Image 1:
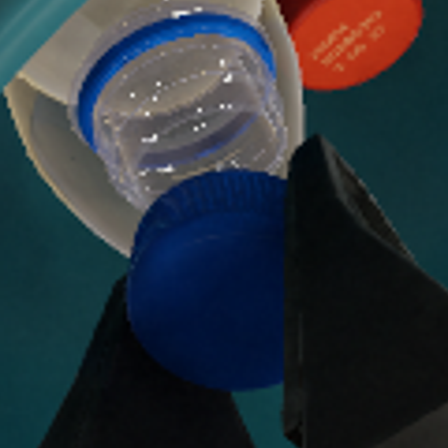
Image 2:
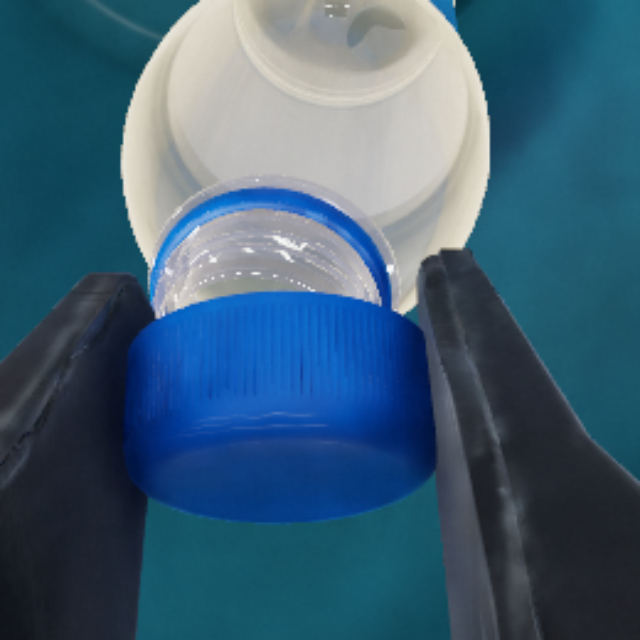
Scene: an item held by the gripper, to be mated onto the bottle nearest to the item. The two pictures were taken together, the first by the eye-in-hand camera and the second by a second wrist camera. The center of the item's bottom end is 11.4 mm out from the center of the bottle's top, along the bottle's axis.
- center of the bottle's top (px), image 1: (207, 164)
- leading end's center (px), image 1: (238, 259)
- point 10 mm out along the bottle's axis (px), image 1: (231, 218)
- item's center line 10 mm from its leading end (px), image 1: (235, 301)
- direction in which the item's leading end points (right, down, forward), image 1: [0.00, -0.56, 0.83]
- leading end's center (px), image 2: (279, 364)
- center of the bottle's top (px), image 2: (256, 360)
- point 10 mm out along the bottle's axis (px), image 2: (244, 413)
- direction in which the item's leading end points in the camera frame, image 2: [-0.02, -0.77, 0.64]
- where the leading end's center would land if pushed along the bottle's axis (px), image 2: (291, 306)
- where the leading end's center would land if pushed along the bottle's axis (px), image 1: (212, 199)

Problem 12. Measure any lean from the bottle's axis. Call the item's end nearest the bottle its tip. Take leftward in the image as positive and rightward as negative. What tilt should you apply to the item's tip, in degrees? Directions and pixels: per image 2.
-12°

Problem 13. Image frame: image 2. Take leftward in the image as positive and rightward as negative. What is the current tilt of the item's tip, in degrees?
12°

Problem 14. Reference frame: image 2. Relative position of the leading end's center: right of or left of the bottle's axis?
right

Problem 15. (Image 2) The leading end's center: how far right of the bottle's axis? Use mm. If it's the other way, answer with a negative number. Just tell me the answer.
2.5

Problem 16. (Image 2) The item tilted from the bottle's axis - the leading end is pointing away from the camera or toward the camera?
toward

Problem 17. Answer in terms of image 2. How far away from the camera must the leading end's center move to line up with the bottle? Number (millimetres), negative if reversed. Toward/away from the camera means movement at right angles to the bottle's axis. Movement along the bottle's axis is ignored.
8.1

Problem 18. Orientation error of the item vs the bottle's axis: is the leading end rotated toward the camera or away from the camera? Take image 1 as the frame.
away

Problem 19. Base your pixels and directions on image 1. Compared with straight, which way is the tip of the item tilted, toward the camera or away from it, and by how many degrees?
Away from the camera, 26°
